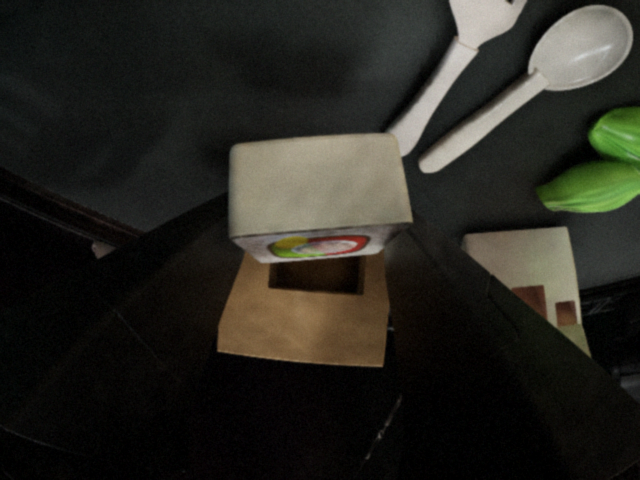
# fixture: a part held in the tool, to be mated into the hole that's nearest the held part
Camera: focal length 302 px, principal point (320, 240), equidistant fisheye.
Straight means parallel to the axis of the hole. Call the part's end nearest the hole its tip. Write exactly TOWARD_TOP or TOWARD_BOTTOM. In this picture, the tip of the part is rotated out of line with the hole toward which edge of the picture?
TOWARD_BOTTOM
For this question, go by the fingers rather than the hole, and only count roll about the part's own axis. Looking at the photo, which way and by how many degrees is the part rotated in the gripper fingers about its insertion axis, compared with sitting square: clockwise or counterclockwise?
counterclockwise, 10°
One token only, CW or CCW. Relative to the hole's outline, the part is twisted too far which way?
CCW
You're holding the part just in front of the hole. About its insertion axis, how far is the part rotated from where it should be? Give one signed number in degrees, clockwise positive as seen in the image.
-9°
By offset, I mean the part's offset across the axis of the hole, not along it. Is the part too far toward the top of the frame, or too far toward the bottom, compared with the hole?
Too far toward the top
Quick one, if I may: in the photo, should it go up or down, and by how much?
Down, 10.7 mm
